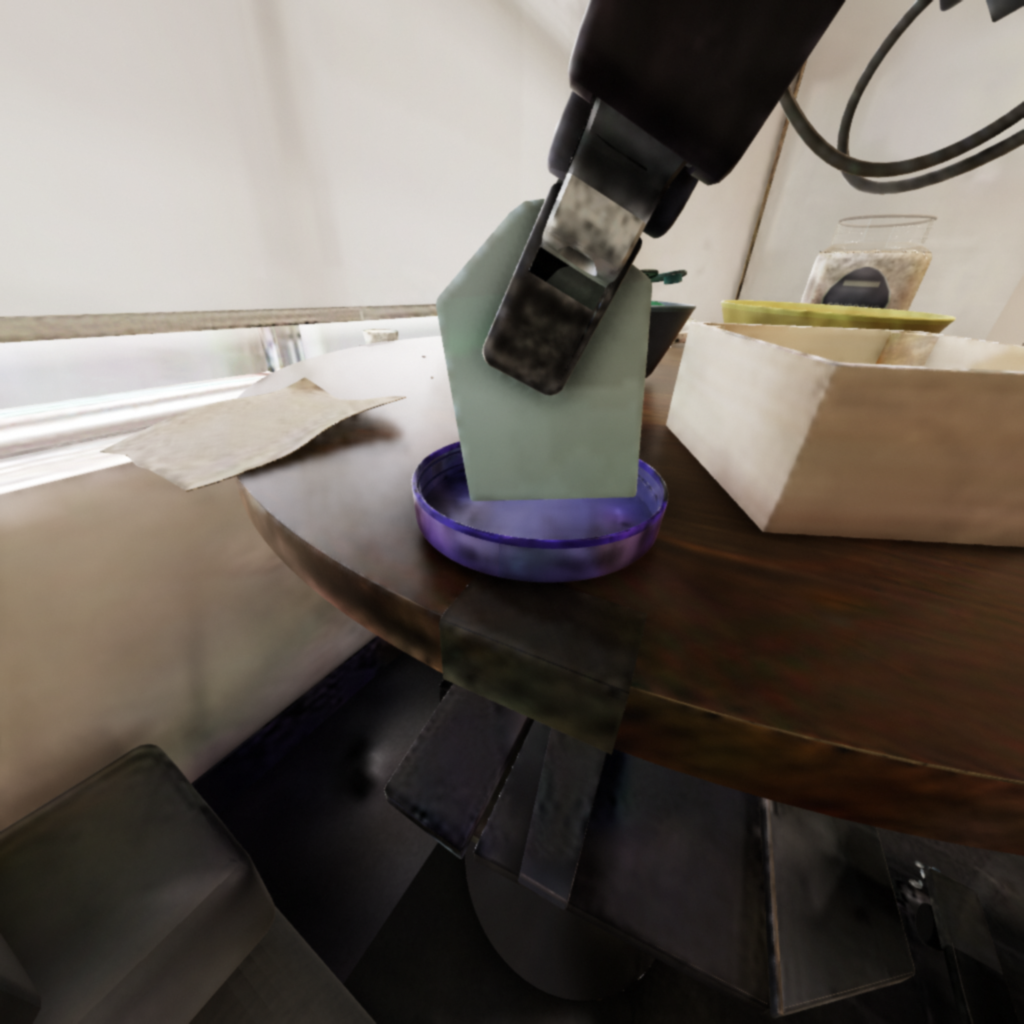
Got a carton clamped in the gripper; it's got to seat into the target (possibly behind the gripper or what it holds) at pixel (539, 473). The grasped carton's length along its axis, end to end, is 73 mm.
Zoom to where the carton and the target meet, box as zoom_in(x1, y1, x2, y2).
zoom_in(300, 230, 900, 830)
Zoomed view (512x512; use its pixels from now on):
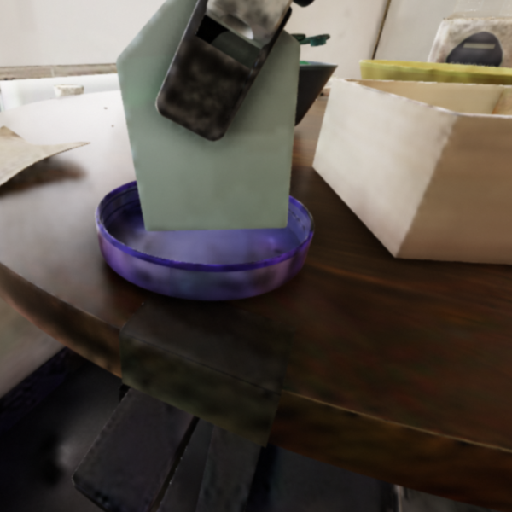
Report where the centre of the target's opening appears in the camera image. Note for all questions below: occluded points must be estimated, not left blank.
(204, 207)
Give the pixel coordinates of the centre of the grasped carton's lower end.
(218, 201)
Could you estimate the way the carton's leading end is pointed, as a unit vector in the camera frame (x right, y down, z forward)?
[0.09, 0.86, 0.50]
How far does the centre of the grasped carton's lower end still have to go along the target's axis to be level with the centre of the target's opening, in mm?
7 mm
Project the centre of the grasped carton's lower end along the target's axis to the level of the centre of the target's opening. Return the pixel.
(216, 217)
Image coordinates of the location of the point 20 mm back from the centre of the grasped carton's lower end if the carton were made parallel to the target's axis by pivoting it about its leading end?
(222, 153)
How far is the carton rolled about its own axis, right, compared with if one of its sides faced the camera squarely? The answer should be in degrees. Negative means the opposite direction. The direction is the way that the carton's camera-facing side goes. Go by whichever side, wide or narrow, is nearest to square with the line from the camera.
-4
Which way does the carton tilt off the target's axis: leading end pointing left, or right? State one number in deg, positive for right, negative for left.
7
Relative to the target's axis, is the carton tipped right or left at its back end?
left
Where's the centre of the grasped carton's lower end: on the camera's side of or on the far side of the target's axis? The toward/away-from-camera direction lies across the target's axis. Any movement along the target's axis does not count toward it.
camera's side
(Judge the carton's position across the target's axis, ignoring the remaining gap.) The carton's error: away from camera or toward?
Toward the camera.
